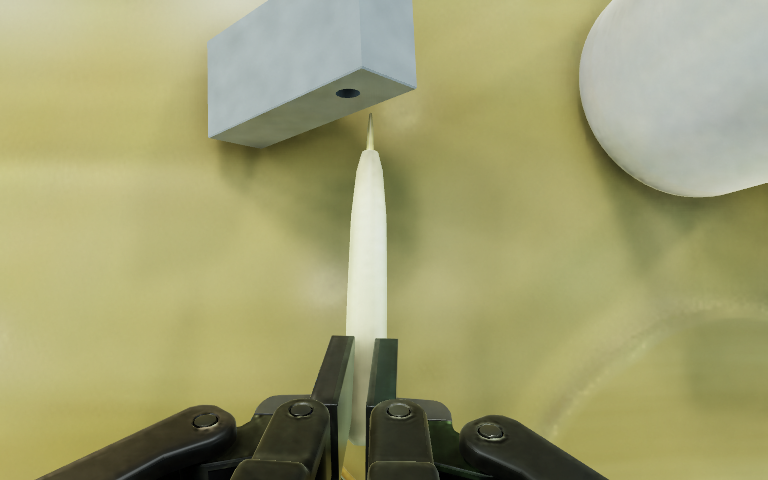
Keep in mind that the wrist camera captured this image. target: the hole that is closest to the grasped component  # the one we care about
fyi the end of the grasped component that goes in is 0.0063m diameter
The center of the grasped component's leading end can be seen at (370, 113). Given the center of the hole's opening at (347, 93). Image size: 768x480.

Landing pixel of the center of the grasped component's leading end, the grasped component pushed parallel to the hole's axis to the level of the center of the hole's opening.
(369, 92)
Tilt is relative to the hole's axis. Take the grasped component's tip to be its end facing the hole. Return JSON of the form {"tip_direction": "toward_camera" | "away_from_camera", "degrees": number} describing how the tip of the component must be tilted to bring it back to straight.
{"tip_direction": "toward_camera", "degrees": 10}
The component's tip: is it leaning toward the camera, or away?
away
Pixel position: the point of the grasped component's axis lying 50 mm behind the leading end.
(367, 258)
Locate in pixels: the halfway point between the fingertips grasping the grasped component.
(365, 369)
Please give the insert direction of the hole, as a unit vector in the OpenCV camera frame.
[-0.04, -0.99, 0.12]
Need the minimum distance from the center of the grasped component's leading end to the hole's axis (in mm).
7.3 mm
